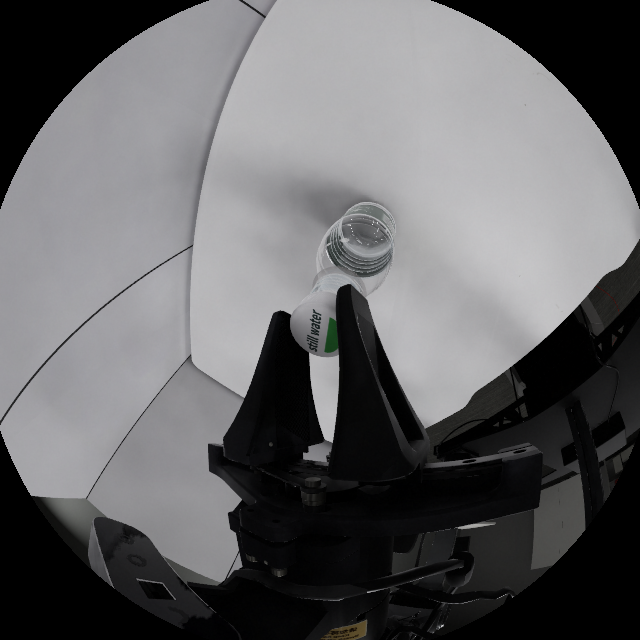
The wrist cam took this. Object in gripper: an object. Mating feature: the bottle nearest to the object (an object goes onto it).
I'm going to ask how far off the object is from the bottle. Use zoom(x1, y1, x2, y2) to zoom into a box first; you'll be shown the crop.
zoom(290, 260, 390, 360)
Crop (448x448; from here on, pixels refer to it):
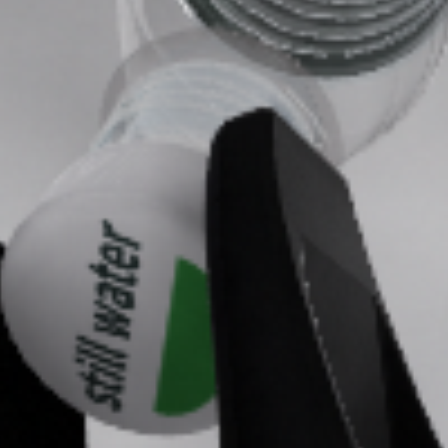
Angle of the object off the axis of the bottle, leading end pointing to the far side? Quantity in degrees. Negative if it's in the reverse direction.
4
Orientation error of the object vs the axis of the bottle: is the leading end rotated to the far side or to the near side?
far side
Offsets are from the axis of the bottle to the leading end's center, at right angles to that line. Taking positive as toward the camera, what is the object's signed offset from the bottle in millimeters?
-2 mm
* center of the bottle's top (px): (183, 219)
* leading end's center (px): (166, 266)
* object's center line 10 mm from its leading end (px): (134, 314)
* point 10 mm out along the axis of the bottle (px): (159, 270)
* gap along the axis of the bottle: 6 mm
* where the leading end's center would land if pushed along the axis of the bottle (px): (180, 235)
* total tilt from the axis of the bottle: 6°
